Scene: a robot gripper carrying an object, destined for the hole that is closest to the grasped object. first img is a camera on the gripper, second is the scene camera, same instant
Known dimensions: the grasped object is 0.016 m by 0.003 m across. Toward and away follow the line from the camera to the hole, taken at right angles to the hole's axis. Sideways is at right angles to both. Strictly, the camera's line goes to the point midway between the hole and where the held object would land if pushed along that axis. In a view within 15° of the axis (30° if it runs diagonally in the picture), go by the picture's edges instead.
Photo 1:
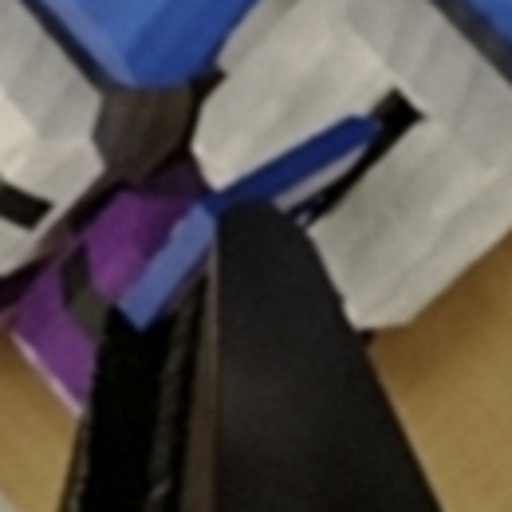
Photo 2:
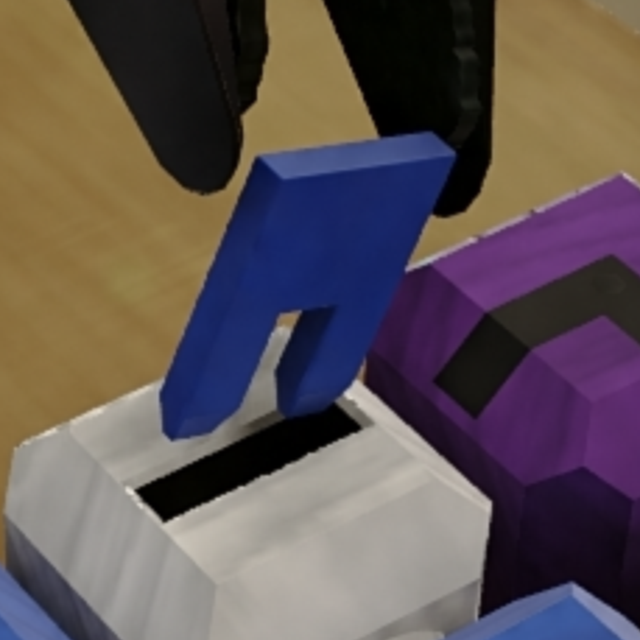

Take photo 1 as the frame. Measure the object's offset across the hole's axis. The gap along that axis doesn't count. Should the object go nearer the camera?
No
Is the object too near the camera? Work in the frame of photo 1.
Yes
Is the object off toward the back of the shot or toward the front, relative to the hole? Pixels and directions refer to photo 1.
Toward the front
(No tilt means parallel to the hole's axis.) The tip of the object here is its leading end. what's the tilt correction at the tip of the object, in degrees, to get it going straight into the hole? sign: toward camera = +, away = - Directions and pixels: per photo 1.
-19.5°
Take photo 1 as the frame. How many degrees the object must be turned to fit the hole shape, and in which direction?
2.0° clockwise
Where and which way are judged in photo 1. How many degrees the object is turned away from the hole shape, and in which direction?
2.0° counterclockwise
